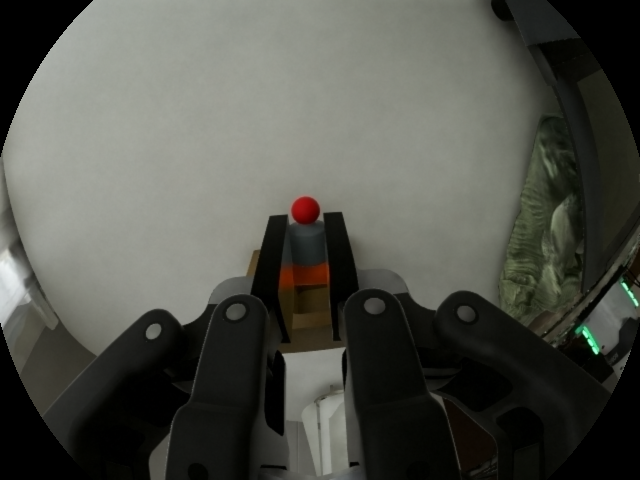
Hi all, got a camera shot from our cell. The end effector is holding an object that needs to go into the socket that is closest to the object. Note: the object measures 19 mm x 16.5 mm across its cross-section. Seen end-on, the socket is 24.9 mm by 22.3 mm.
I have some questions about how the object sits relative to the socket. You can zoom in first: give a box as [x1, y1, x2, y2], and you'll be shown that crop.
[210, 160, 440, 390]
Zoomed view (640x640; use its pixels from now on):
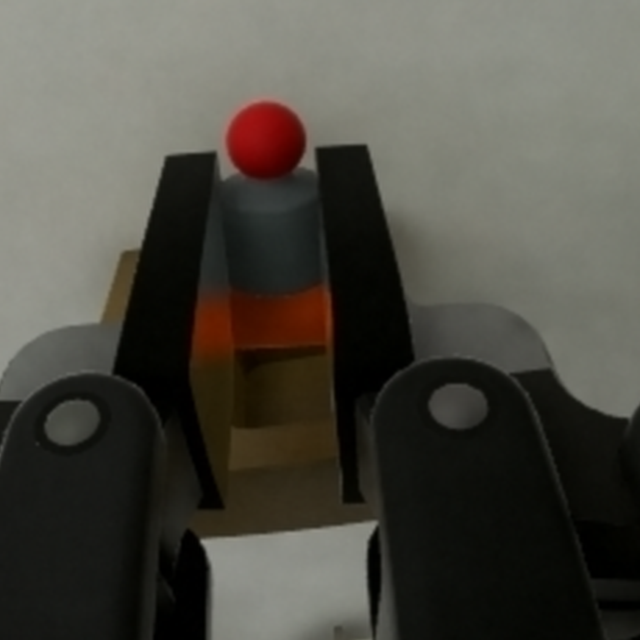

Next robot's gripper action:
Tilt the object's tail end 8° to the left and 5° toward the viewer, pivoting on its leading end. Shift the object 5.3 mm away from the viewer. Then push it straight in.

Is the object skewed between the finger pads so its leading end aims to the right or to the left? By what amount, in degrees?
0°

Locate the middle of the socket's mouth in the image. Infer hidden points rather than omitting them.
[291, 364]

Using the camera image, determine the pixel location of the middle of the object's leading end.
[281, 313]

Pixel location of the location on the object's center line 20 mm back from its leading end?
[268, 185]

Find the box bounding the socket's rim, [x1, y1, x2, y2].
[222, 303, 366, 432]

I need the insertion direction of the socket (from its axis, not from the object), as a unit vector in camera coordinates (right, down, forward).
[0.18, 0.81, 0.56]

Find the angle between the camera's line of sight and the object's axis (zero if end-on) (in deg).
54°

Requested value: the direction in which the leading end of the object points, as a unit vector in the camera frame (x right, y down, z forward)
[0.06, 0.88, 0.47]

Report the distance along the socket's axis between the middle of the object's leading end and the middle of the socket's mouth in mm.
16.1 mm

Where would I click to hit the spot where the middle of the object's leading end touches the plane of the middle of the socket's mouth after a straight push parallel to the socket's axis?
[302, 385]

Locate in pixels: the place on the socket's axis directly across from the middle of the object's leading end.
[270, 292]
